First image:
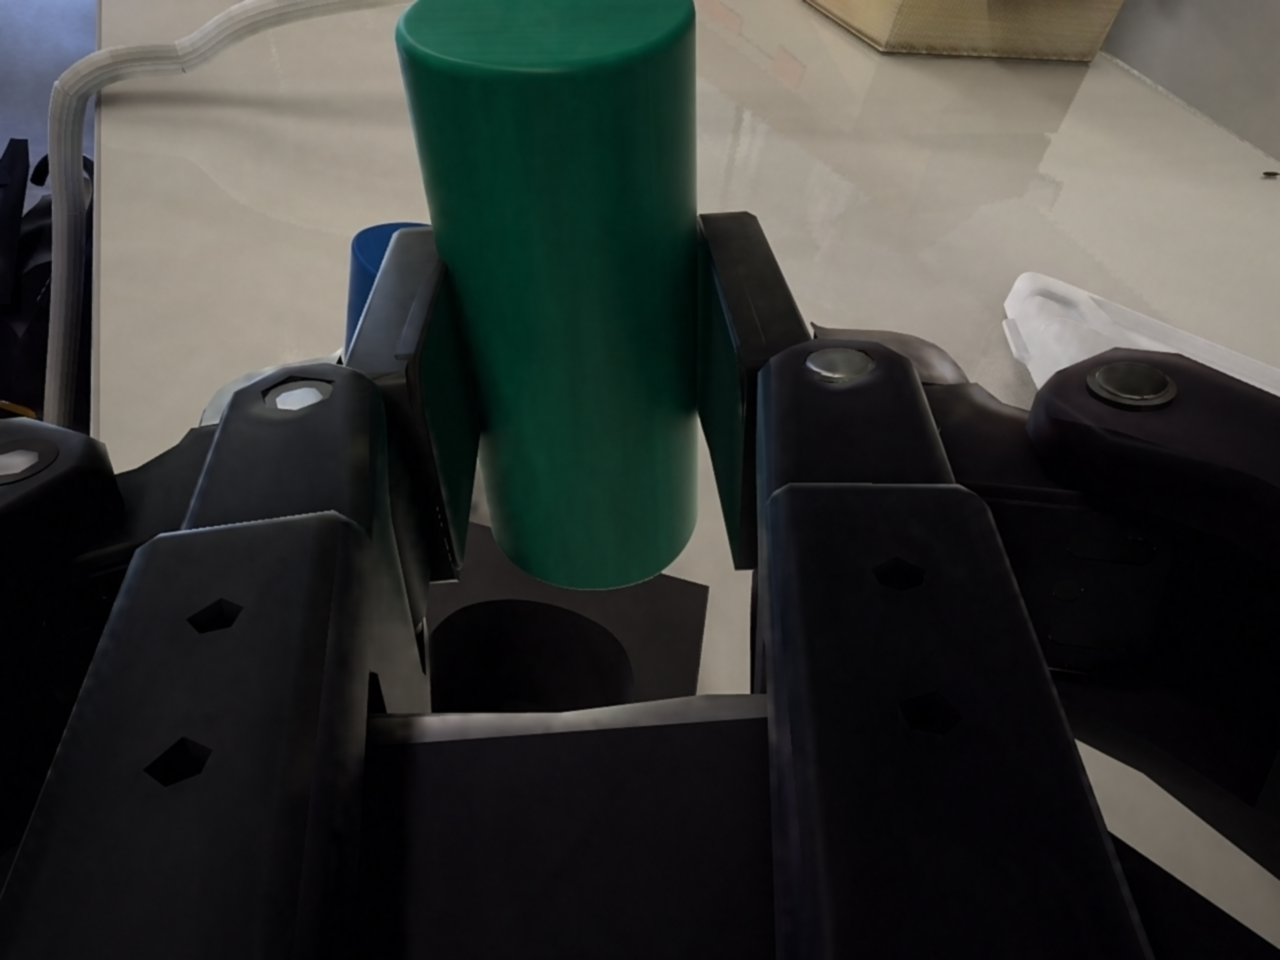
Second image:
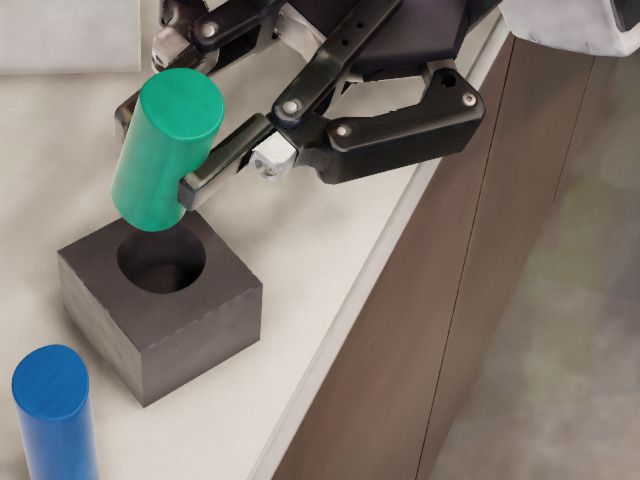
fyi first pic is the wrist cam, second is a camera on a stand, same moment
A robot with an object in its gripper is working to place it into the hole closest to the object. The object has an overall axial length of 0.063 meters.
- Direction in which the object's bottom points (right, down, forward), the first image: [0.04, 0.74, 0.67]
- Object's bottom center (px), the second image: (149, 197)
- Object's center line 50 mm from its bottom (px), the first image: (560, 146)
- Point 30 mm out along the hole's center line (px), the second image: (159, 205)
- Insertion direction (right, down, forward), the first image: [-0.23, 0.74, 0.64]
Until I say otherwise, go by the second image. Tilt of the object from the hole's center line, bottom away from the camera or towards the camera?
Away
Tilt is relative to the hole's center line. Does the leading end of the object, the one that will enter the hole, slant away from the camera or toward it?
away
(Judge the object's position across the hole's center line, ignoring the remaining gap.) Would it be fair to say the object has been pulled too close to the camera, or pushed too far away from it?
pushed
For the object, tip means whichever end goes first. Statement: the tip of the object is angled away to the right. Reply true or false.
false
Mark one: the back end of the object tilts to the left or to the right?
right
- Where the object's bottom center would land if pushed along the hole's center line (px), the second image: (151, 255)
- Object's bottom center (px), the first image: (597, 513)
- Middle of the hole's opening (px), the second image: (161, 257)
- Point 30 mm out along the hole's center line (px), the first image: (567, 538)
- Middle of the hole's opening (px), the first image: (529, 680)
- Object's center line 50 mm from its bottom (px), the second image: (175, 123)
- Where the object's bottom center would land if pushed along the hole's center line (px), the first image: (552, 672)
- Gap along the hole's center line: 33.4 mm
